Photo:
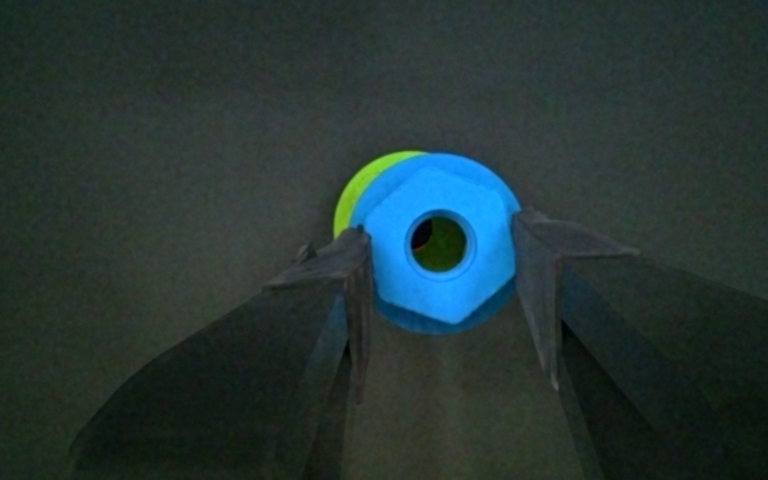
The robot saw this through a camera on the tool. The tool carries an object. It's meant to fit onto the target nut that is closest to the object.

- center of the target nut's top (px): [407, 227]
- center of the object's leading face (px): [436, 244]
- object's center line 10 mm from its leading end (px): [439, 245]
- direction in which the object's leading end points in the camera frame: [0.01, -0.02, 1.00]
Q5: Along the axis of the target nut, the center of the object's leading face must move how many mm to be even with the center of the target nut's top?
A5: Can't tell exactly when looking along the axis: about 0 to 16 mm. A side view would settle it.
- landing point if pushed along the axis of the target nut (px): [438, 244]
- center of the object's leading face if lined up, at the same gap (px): [403, 225]
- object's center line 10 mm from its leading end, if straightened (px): [435, 243]
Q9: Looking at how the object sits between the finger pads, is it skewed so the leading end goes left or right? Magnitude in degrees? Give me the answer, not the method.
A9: 0 degrees
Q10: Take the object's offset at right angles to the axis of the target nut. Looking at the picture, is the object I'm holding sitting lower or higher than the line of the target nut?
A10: lower
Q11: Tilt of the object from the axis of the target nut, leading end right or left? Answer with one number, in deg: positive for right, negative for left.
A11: -4
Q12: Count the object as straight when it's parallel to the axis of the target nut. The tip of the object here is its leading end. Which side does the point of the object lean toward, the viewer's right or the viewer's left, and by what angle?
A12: The viewer's left, 4°
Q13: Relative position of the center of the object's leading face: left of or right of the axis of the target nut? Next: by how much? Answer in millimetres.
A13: 6.3 mm right
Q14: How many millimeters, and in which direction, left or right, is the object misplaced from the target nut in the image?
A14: 6.3 mm, right
